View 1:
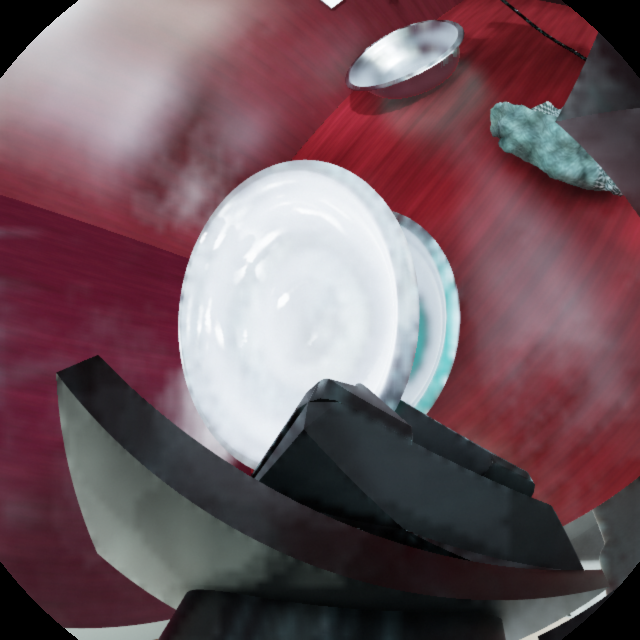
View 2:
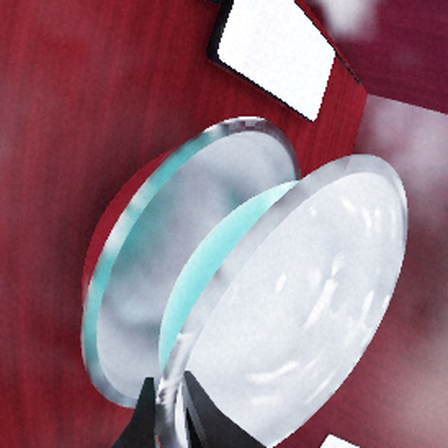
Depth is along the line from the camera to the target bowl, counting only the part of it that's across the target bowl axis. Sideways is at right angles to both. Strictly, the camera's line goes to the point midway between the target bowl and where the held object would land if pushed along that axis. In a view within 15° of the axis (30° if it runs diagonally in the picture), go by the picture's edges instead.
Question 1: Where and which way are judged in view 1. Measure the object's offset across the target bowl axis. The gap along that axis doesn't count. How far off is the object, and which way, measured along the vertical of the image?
1 mm toward the bottom
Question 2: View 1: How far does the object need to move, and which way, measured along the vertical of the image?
1 mm toward the top
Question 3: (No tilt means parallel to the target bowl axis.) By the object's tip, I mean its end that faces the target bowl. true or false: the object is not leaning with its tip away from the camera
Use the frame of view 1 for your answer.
false
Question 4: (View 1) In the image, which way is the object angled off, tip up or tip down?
Tip up
